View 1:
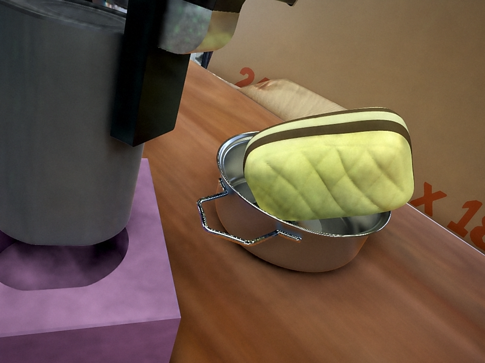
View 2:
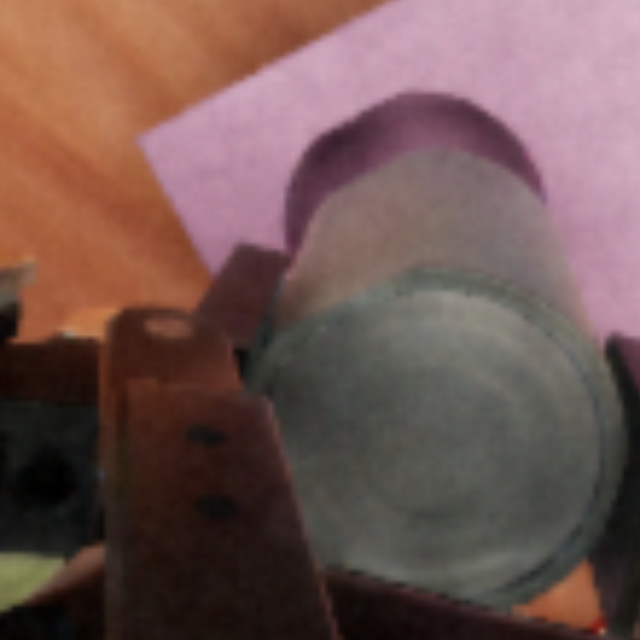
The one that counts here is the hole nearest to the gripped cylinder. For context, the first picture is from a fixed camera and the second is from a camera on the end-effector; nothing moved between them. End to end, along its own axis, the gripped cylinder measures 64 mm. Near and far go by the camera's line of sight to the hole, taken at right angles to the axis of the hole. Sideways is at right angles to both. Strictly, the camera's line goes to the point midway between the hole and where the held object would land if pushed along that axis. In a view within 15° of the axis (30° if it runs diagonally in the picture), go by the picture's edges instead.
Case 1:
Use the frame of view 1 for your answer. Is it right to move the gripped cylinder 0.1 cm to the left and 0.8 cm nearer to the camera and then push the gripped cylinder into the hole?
No. Swing the gripped cylinder's tail end 4° to the left and 5° nearer to the camera, pivoting on its leading end. Then make that move, and push it straight in.
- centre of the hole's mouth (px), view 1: [59, 239]
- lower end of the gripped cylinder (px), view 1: [64, 208]
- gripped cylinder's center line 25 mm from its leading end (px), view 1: [71, 141]
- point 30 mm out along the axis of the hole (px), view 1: [59, 163]
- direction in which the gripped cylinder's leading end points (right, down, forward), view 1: [-0.28, 0.86, 0.43]
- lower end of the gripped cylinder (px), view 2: [431, 277]
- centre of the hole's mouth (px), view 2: [415, 223]
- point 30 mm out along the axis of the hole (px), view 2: [414, 257]
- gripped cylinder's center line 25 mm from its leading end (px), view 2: [430, 331]
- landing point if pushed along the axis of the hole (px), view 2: [431, 268]
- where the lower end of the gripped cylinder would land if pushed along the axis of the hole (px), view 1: [64, 223]
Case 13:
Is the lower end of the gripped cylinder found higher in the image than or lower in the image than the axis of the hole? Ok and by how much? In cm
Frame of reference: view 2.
0.8 cm lower
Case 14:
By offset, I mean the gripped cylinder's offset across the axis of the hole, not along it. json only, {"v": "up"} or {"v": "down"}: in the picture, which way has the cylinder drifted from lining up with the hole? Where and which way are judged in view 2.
{"v": "down"}
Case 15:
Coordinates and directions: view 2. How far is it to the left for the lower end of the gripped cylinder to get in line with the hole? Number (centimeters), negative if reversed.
0.3
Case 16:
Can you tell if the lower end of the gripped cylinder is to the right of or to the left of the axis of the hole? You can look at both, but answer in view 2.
right
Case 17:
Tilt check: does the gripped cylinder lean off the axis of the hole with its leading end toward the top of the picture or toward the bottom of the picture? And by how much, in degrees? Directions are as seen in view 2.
6° up
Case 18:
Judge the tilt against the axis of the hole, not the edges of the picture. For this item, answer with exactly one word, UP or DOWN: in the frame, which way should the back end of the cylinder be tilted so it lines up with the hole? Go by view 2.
UP
